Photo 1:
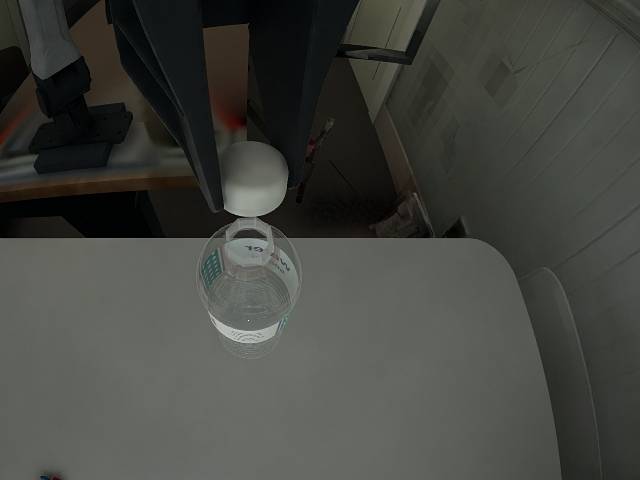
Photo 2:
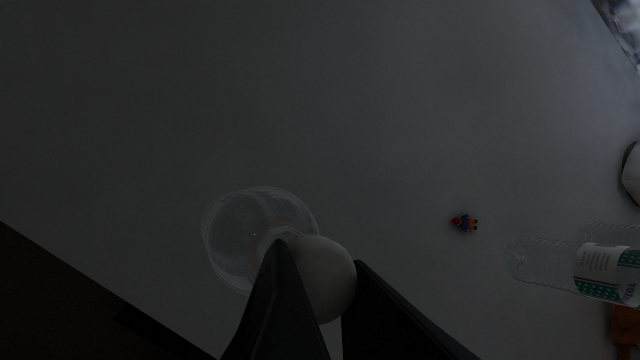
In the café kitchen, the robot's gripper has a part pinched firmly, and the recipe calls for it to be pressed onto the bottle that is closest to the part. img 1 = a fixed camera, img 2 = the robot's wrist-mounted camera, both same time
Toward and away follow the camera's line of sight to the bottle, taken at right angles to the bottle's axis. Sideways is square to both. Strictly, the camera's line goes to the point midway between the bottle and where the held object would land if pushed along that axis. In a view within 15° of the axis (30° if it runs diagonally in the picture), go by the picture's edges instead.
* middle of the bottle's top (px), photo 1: (249, 236)
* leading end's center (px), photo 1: (249, 186)
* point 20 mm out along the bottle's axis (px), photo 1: (249, 212)
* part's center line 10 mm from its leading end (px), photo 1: (250, 168)
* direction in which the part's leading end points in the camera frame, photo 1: [-0.22, 0.51, 0.83]
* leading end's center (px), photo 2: (308, 274)
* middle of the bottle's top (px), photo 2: (287, 252)
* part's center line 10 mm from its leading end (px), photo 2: (318, 281)
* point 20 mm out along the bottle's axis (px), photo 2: (301, 259)
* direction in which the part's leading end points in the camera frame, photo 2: [-0.34, 0.05, 0.94]
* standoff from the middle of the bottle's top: 33 mm
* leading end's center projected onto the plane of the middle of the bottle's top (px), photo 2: (283, 259)
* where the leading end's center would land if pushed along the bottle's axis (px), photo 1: (248, 230)

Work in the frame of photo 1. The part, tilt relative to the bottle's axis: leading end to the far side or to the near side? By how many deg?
2 degrees to the near side

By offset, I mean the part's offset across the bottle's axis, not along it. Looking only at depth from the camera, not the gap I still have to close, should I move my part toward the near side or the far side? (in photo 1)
Toward the near side.

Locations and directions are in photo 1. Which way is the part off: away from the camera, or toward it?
away

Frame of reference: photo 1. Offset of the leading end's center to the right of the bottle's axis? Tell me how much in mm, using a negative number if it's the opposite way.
0
